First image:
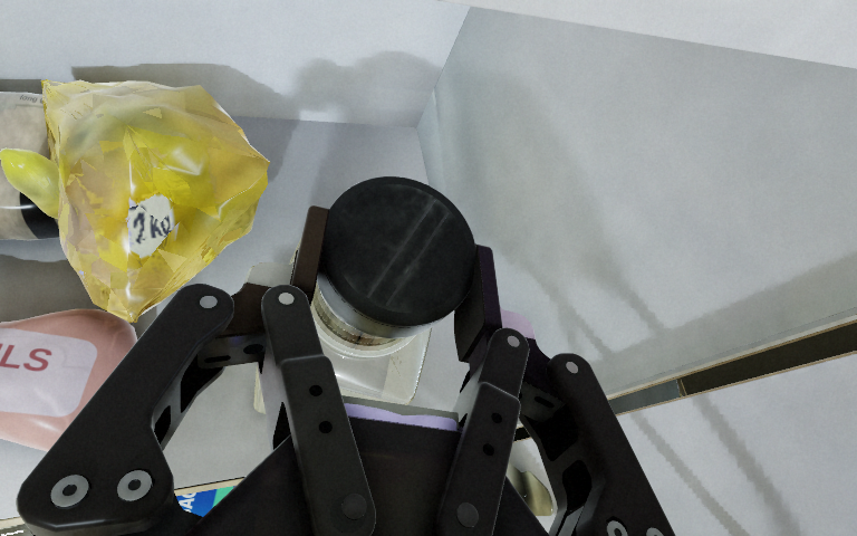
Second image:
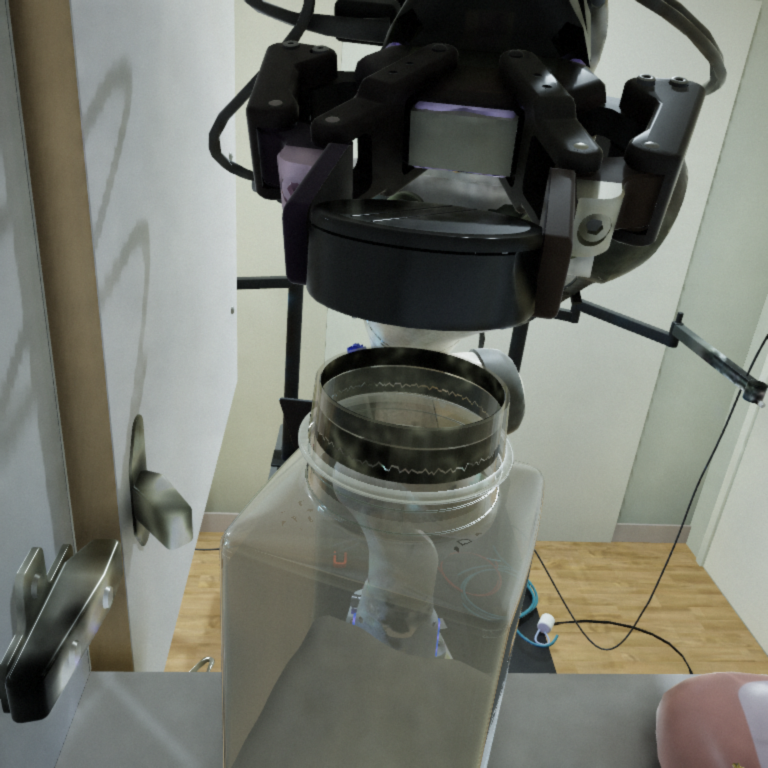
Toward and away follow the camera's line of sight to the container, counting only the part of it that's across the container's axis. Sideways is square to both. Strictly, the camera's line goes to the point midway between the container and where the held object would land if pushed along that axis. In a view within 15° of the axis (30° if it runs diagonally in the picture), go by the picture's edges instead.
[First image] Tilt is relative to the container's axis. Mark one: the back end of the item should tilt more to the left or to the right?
left

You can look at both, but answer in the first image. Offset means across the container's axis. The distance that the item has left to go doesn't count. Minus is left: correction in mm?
-2 mm

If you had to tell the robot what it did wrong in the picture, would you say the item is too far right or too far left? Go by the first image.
I'd say it's too far right.

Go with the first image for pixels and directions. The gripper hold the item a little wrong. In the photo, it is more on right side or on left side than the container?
Right side

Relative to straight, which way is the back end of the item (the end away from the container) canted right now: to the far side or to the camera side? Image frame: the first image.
Camera side

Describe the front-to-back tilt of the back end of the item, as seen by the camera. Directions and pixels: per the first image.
Leaning toward the camera

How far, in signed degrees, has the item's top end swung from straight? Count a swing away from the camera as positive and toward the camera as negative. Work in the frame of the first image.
-3.6°

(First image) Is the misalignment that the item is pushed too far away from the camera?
No
